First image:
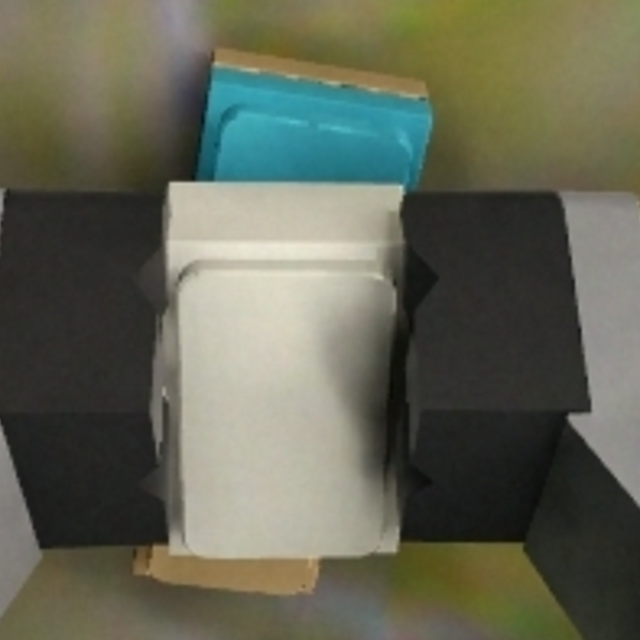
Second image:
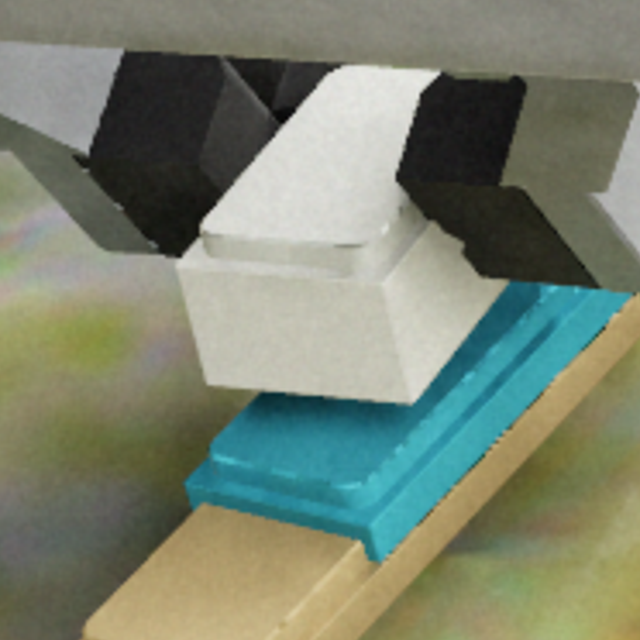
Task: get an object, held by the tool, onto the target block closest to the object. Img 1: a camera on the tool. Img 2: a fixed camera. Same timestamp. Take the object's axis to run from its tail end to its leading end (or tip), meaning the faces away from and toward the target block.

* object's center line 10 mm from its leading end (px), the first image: (284, 410)
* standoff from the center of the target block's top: 4 mm
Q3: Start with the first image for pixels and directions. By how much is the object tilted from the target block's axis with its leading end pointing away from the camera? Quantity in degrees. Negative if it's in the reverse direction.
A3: 3
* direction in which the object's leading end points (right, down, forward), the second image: [0.21, 0.83, 0.52]
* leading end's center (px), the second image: (387, 298)
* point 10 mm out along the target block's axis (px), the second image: (367, 223)
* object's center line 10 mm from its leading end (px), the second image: (356, 172)
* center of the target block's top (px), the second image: (401, 343)
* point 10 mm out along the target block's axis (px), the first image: (285, 384)
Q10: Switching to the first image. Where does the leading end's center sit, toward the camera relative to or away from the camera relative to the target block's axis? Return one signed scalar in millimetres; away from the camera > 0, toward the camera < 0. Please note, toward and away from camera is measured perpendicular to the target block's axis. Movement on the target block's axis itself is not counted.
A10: 0
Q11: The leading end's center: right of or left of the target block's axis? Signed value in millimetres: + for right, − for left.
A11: 0
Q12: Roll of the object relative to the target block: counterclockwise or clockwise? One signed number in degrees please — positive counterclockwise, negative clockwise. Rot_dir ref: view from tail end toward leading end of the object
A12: 9
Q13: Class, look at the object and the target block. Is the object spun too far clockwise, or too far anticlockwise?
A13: anticlockwise
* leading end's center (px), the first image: (284, 335)
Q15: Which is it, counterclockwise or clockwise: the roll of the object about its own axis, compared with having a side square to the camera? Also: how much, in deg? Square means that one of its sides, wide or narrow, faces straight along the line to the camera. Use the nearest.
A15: clockwise, 1°
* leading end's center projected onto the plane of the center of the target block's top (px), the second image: (400, 343)
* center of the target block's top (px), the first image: (285, 307)
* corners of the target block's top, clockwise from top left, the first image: (220, 108), (419, 139), (340, 479), (164, 457)
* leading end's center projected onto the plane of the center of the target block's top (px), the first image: (284, 307)
